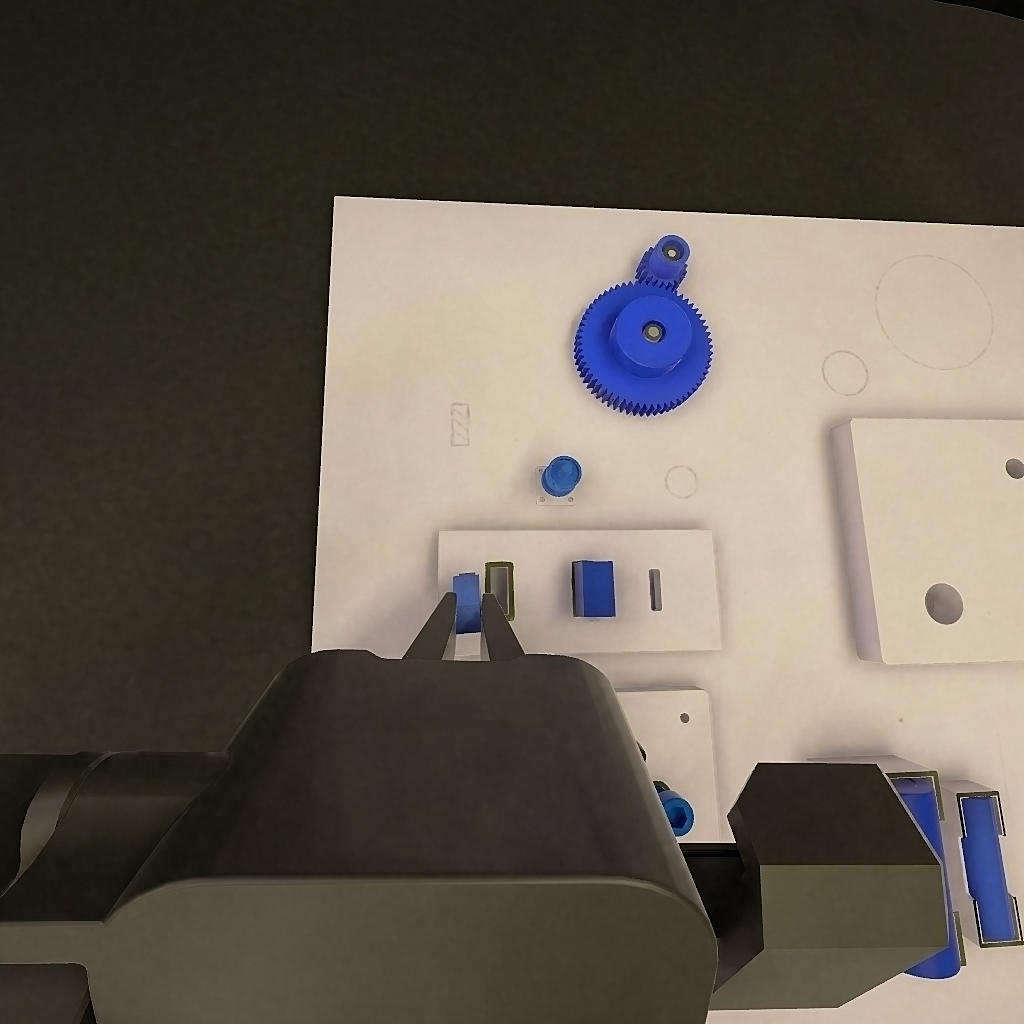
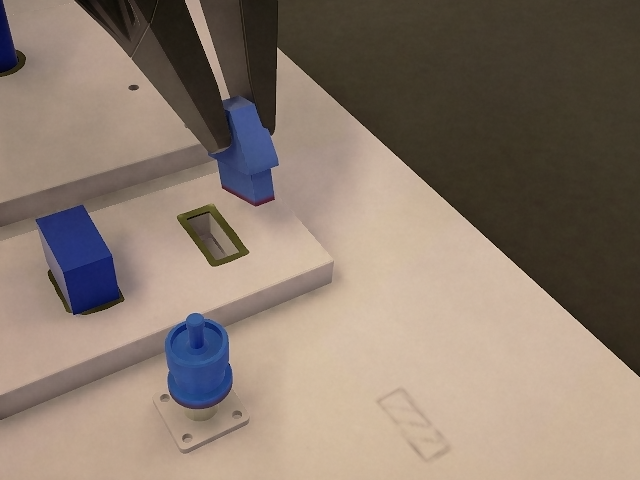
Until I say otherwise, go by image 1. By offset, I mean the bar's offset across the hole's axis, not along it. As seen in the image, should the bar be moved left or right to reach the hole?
Right
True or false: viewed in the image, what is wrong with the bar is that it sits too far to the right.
False
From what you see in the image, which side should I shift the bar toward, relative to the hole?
The right
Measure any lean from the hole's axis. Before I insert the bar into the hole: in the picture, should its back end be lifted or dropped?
Lifted
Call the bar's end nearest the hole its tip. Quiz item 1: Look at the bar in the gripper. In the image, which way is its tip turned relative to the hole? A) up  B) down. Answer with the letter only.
A
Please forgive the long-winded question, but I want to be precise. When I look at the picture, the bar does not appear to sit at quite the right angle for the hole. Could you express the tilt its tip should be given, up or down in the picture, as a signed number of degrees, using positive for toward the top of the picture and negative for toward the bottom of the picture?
-17°
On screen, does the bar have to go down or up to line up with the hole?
Up
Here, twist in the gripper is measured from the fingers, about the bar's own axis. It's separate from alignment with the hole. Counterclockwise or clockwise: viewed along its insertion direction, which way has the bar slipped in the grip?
It has slipped counterclockwise in the grip.
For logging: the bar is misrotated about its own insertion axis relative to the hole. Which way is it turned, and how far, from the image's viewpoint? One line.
counterclockwise 6 degrees
